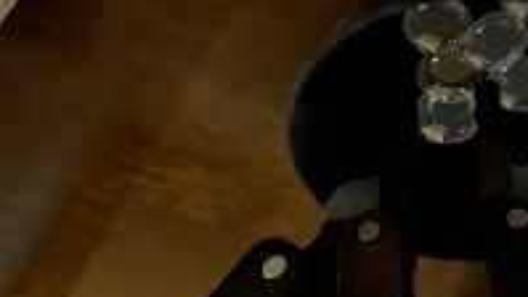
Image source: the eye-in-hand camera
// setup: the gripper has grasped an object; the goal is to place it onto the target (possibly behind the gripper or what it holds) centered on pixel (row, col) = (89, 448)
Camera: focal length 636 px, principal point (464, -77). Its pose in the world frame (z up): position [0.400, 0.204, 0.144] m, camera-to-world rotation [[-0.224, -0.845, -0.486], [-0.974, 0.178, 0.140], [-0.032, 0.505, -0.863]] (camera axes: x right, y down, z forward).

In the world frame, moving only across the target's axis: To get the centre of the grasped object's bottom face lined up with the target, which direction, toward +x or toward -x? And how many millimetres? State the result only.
0.5 mm +x

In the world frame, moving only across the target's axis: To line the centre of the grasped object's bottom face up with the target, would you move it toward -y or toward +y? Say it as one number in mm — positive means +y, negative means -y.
0.1

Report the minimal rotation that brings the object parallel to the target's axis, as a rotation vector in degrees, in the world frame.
[-3, 3, 0]

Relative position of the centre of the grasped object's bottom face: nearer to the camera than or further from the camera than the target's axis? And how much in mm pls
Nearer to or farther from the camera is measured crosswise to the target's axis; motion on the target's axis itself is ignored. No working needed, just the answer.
0.4 mm further

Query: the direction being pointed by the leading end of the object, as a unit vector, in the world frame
[0.06, 0.06, -1.00]

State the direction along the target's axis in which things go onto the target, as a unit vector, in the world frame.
[0.00, 0.00, -1.00]

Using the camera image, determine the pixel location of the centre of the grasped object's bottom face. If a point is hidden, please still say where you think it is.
(447, 105)

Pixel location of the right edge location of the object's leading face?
(480, 105)

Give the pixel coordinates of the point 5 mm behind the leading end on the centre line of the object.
(448, 119)

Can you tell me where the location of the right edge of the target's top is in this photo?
(468, 91)

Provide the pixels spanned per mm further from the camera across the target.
2.6

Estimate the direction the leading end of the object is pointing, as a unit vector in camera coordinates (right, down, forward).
[-0.04, -0.54, 0.84]

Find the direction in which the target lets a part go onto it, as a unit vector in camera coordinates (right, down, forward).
[0.03, -0.50, 0.86]

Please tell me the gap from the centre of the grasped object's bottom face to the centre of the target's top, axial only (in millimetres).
5.4

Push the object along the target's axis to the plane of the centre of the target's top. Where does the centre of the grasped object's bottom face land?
(448, 90)
